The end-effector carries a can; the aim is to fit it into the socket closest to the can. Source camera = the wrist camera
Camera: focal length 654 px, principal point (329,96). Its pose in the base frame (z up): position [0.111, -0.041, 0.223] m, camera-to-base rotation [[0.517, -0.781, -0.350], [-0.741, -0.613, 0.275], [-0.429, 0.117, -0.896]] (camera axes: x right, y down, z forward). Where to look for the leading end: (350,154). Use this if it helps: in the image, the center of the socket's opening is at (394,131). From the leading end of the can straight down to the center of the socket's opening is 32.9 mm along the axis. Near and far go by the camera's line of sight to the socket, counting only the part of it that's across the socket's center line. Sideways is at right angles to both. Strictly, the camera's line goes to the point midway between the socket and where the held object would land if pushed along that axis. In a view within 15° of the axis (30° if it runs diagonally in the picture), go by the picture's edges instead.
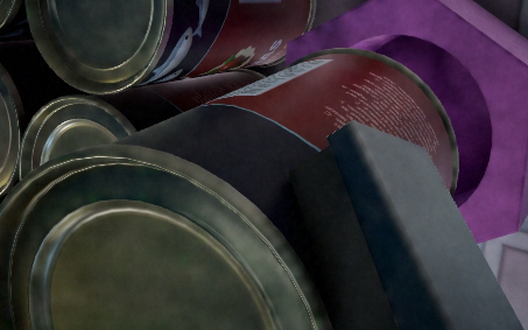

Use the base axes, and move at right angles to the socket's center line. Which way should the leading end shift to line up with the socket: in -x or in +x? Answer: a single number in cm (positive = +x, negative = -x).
0.0

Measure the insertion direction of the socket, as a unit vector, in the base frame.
[0.00, 0.00, -1.00]

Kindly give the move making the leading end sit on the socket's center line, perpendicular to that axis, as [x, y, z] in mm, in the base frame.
[0.3, 0.3, 0.0]

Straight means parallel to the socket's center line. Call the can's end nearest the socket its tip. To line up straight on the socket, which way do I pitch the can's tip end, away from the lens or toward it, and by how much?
Toward the lens, 2°
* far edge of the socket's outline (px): (318,168)
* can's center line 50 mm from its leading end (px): (263,234)
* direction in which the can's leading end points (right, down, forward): [0.35, -0.21, 0.91]
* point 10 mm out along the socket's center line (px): (382,137)
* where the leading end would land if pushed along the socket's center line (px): (394,133)
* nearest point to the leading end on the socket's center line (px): (350,153)
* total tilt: 7°
